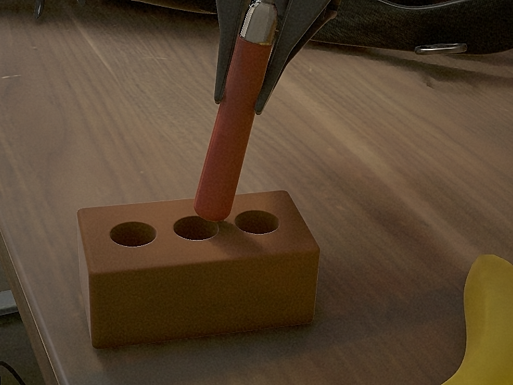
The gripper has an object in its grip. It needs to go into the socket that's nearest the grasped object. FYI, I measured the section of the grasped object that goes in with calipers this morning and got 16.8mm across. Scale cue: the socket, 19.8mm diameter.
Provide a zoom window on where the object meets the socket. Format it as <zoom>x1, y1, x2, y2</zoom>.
<zoom>120, 50, 330, 260</zoom>
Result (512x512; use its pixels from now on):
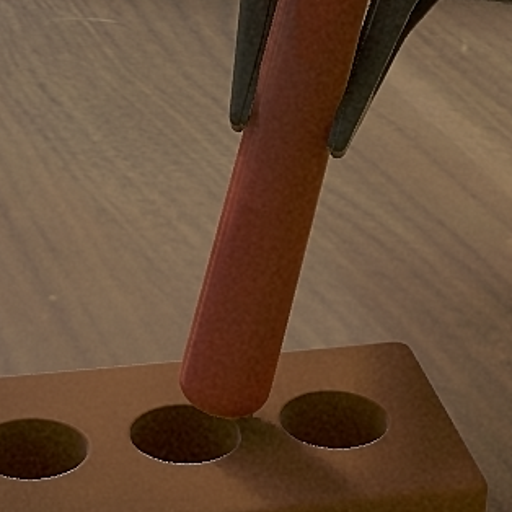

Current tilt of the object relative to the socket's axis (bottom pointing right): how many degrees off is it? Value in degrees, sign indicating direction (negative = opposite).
-10

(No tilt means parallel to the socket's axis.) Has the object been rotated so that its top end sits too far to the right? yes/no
yes

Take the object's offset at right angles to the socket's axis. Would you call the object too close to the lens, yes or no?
No

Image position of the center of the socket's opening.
(185, 433)

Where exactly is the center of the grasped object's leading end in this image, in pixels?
(218, 406)

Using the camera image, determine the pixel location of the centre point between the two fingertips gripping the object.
(281, 139)

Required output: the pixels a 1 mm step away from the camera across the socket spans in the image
2.9

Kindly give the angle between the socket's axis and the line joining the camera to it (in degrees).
58

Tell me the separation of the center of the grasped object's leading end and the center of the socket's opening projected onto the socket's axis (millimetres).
3.4

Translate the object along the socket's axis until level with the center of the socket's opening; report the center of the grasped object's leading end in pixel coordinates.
(217, 422)

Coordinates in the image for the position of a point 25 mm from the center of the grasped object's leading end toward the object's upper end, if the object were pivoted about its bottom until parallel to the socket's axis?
(223, 286)
